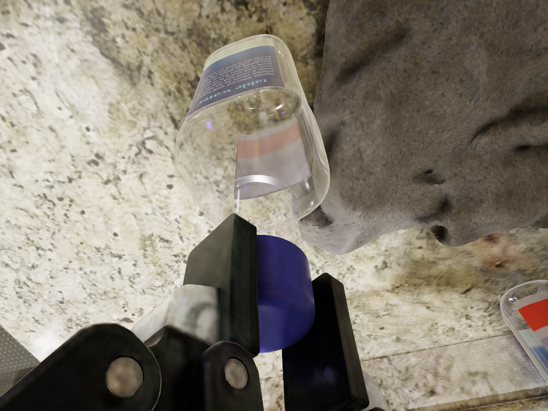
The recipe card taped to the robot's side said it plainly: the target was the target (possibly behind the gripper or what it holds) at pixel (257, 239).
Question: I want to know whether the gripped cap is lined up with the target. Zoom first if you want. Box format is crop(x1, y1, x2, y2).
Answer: crop(160, 160, 350, 350)
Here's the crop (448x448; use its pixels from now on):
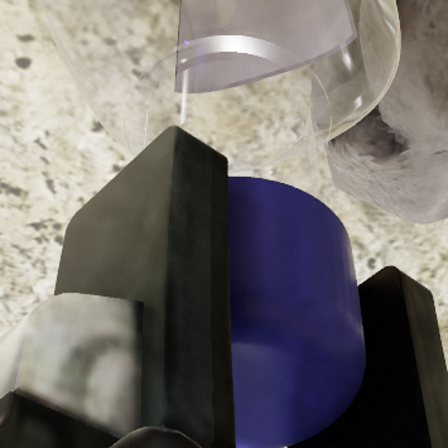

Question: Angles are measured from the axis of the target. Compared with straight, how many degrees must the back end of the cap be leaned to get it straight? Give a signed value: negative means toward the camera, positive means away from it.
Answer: -4.6°

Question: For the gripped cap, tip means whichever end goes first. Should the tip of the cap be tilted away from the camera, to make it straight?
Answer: Yes

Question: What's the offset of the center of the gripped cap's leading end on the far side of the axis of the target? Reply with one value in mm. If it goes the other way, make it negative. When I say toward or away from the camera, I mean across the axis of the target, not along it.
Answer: 1.9

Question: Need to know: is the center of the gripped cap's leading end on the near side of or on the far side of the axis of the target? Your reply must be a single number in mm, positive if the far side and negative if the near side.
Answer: 1.9

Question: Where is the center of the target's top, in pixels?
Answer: (229, 187)

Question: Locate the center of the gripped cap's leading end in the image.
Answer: (231, 261)

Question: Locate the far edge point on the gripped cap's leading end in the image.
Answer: (232, 334)

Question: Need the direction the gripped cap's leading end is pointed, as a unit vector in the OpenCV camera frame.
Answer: [-0.05, -0.63, 0.77]

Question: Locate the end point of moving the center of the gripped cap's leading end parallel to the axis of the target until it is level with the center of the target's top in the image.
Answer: (230, 197)

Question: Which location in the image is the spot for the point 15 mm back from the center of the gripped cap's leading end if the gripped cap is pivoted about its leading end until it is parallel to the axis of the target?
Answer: (233, 354)
